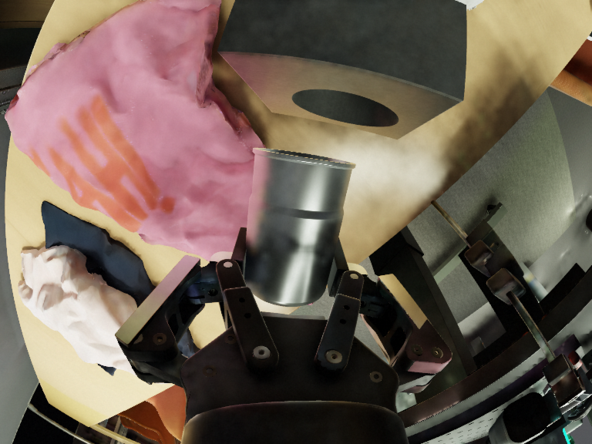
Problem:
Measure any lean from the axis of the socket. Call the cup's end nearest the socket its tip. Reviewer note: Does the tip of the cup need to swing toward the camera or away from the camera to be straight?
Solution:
The tip needs to swing 7° away from the camera.
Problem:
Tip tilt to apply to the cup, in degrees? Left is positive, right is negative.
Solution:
-3°
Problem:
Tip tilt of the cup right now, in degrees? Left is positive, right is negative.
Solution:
+3°
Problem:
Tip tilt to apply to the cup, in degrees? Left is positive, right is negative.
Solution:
-3°
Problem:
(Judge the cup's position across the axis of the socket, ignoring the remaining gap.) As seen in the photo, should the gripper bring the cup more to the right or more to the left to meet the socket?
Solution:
It should bring it more to the right.
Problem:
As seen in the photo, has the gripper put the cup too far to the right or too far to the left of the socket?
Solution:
It has put it too far to the left.
